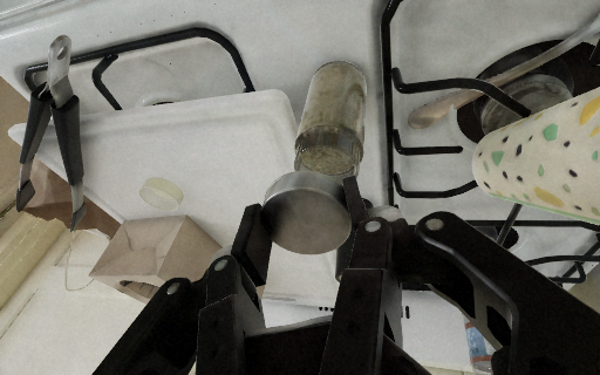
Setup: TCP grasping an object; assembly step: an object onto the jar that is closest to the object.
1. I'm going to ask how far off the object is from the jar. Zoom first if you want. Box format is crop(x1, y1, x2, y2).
crop(210, 90, 410, 290)
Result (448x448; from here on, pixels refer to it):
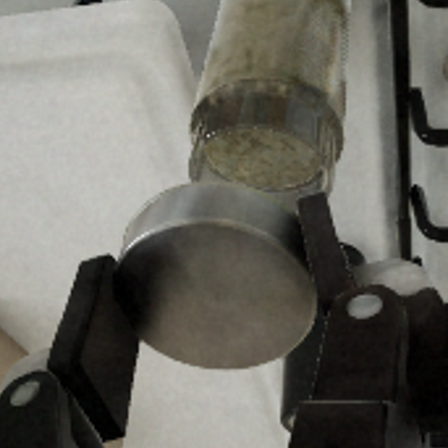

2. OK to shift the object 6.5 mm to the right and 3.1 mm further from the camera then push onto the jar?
No. Swing the object's tail end 14° further from the camera, pivoting on its leading end. Then make that move, and push it straight on.
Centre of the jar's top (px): [259, 179]
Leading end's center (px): [219, 261]
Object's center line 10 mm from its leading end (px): [214, 291]
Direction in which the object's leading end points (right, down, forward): [0.14, -0.60, 0.79]
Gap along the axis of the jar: 30.2 mm
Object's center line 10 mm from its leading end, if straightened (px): [212, 298]
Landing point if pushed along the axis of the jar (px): [236, 167]
